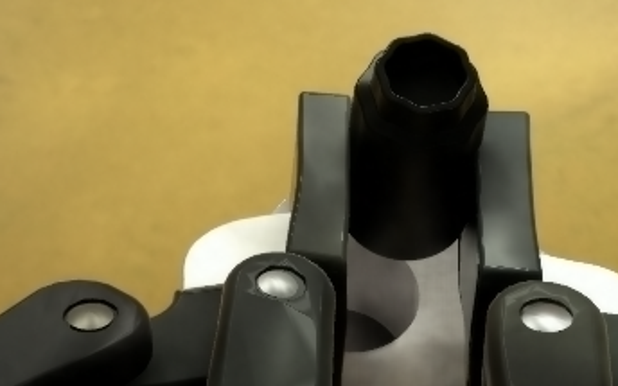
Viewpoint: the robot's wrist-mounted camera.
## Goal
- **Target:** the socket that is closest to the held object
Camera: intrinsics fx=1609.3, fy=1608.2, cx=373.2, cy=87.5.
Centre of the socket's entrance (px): (347, 291)
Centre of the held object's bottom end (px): (403, 204)
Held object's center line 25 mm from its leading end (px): (422, 92)
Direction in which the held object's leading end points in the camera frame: [-0.07, 0.58, 0.81]
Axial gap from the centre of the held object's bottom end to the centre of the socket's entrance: 15.2 mm
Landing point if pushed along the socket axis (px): (391, 274)
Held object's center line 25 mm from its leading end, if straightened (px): (426, 70)
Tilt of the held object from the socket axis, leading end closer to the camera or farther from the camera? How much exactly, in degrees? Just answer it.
Farther, 8°
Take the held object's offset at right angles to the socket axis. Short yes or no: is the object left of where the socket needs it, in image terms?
No
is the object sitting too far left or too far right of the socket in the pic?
too far right
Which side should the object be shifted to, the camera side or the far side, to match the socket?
The camera side, 4.0 mm.
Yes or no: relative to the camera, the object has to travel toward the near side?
Yes
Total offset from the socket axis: 6.8 mm
